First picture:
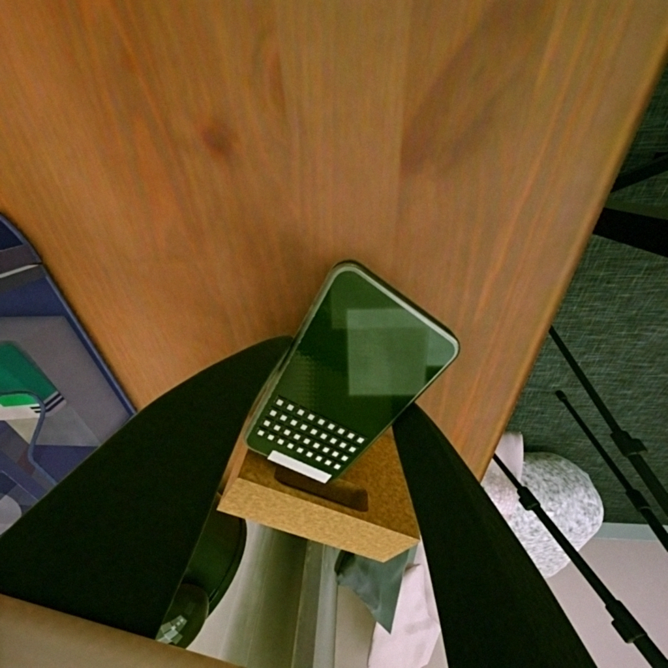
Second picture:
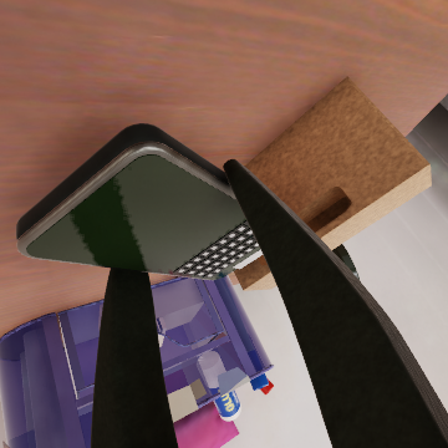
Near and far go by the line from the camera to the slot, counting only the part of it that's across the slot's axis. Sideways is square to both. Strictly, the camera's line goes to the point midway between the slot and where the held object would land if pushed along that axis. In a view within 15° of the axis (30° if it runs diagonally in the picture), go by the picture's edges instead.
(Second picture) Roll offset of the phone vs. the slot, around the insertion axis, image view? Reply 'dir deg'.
cw 3
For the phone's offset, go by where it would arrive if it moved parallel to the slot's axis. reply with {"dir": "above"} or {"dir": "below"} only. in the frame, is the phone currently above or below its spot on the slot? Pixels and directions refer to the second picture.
{"dir": "below"}
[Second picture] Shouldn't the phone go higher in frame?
Yes
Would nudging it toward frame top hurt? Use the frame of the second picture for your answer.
No
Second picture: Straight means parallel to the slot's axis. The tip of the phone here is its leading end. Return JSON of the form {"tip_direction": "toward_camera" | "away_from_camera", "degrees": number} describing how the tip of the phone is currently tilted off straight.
{"tip_direction": "toward_camera", "degrees": 5}
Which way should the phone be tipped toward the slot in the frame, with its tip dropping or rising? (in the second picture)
rising
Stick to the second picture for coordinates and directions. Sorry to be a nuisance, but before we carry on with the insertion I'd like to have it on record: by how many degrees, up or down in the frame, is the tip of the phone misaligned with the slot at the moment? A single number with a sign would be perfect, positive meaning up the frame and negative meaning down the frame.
-4°
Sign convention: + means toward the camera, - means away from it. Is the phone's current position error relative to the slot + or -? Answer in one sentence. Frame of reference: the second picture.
The error is -.
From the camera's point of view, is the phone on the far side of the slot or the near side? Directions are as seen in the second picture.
The far side
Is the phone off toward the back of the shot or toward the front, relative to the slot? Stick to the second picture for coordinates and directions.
Toward the back
